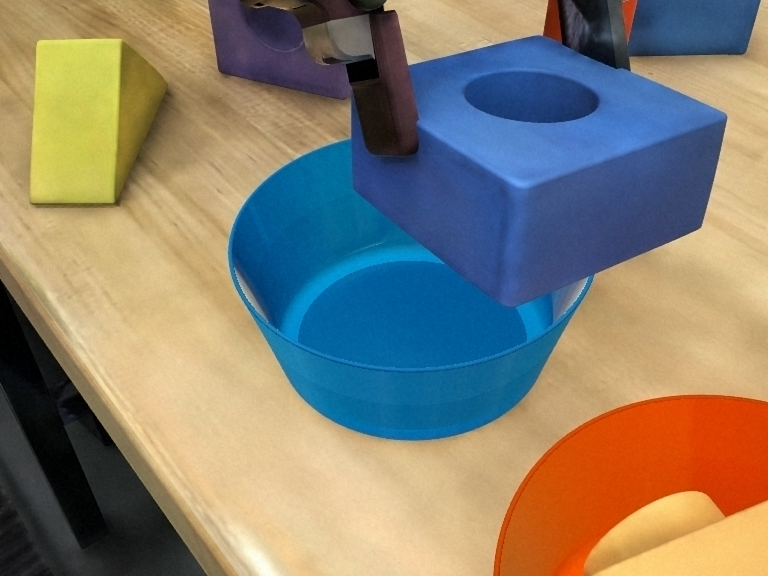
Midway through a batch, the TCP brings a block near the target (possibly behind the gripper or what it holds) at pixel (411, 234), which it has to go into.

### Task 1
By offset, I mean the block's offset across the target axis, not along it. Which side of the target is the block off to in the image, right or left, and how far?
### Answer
Right, 34.2 mm
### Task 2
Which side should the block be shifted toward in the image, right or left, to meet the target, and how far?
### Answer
Left, 34.2 mm
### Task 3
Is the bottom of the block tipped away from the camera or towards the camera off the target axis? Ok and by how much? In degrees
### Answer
towards, 7.6°
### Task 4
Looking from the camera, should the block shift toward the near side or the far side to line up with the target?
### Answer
Far side
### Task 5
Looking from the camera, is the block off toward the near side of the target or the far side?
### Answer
Near side
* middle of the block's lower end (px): (521, 210)
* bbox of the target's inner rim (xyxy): [232, 135, 591, 368]
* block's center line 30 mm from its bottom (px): (531, 119)
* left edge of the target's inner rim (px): (236, 225)
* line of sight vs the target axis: 50.6°
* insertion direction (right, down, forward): [0.02, 0.73, 0.68]
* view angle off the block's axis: 60.1°
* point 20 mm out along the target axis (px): (411, 184)
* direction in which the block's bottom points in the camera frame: [0.00, 0.81, 0.58]
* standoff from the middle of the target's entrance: 15.7 mm
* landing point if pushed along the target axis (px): (517, 249)
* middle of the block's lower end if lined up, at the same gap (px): (411, 195)
